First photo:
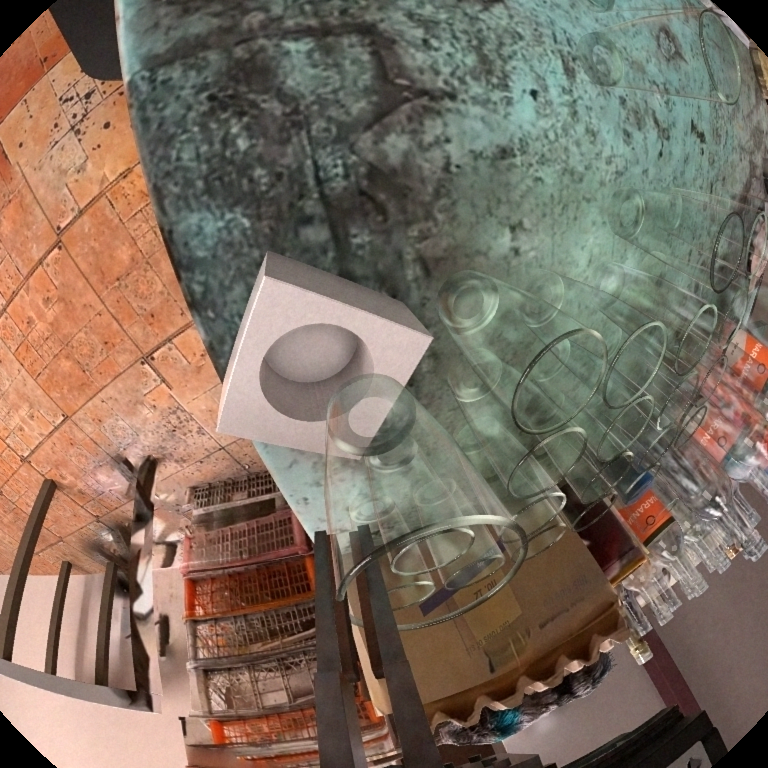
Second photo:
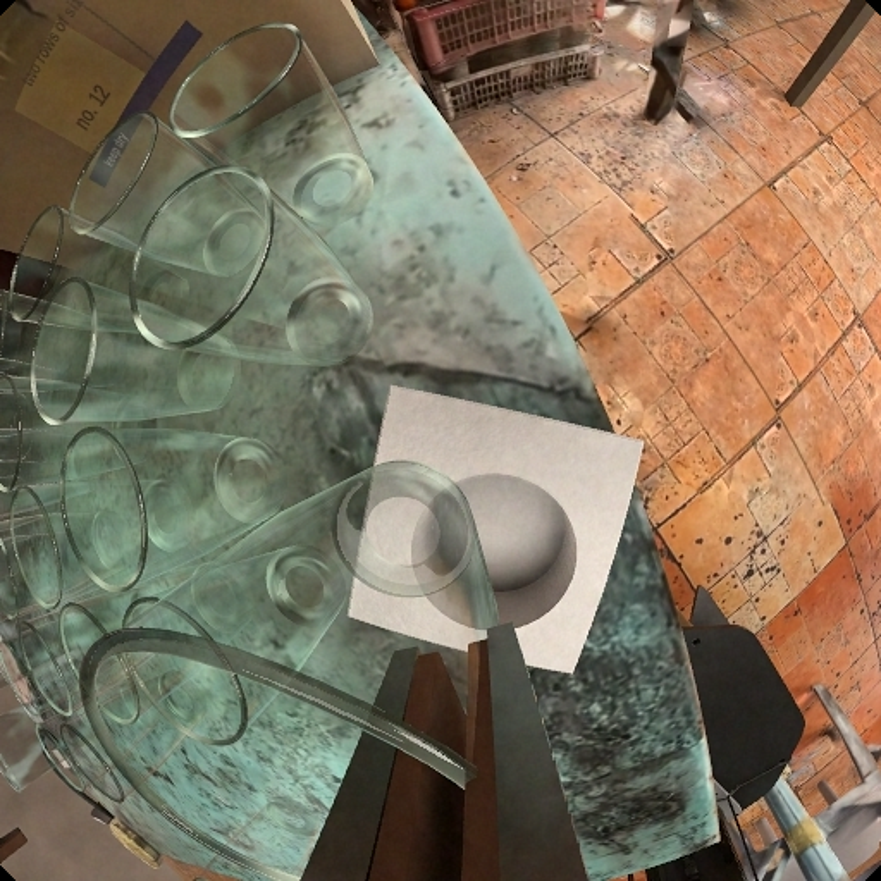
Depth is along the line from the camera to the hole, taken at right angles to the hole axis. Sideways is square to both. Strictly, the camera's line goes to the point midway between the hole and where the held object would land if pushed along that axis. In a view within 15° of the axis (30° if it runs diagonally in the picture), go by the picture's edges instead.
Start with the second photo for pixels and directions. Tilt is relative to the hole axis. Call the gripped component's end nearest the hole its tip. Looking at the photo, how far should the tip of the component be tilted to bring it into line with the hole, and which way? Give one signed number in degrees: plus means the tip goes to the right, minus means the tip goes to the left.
8.2°

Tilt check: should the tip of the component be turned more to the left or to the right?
right

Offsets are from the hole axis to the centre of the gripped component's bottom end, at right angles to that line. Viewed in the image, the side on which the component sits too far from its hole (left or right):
Left

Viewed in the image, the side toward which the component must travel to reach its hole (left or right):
Right

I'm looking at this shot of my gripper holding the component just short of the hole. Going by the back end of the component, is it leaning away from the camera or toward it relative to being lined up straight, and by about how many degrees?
Away from the camera, 4.8°

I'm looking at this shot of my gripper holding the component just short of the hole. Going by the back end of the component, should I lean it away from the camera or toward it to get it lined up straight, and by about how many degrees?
Toward the camera, 4.8°

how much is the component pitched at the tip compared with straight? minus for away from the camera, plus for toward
+4.8°
